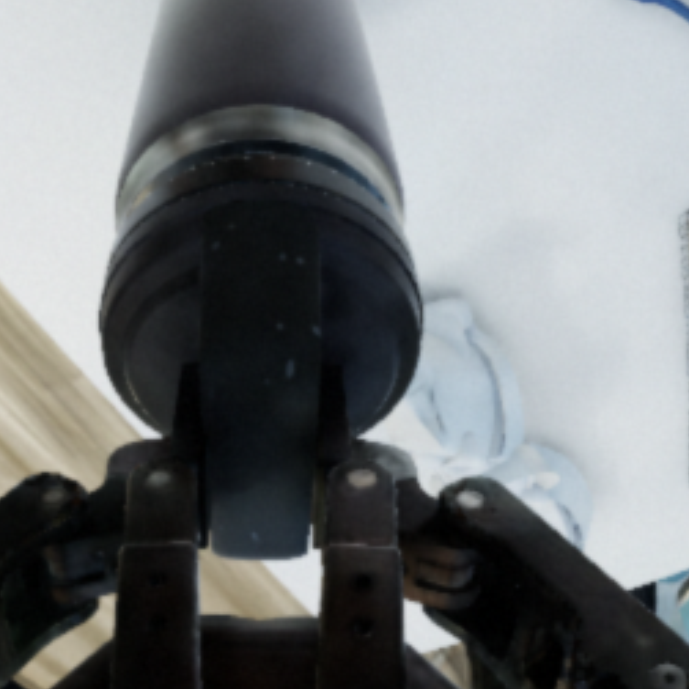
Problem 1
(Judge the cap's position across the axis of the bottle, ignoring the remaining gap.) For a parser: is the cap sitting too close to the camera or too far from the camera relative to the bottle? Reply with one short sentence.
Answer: It is too close to the camera.

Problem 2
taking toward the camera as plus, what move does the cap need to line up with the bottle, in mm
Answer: -9.8 mm

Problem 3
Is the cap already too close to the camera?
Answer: Yes
